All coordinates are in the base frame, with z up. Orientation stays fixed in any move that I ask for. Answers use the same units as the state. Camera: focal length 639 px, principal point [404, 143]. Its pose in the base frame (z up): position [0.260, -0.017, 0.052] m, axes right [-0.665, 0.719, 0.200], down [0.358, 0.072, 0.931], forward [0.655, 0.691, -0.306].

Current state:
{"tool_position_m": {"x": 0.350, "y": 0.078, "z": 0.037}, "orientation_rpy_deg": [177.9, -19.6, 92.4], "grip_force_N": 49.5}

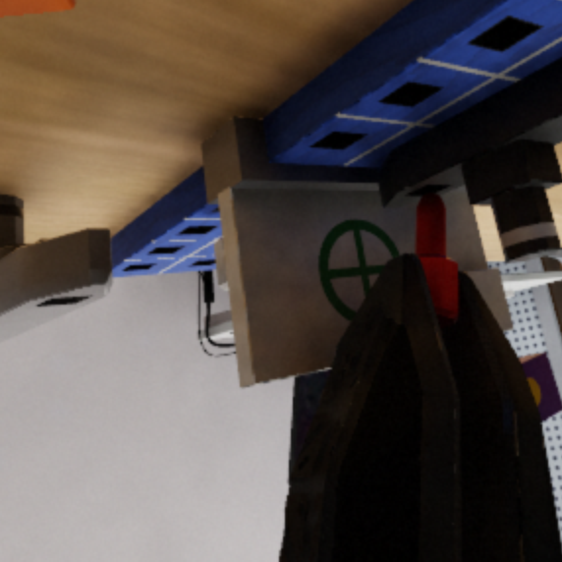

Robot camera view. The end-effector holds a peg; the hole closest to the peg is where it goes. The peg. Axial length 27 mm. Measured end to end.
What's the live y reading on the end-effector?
0.078 m
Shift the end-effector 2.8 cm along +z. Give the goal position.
{"x": 0.350, "y": 0.078, "z": 0.065}
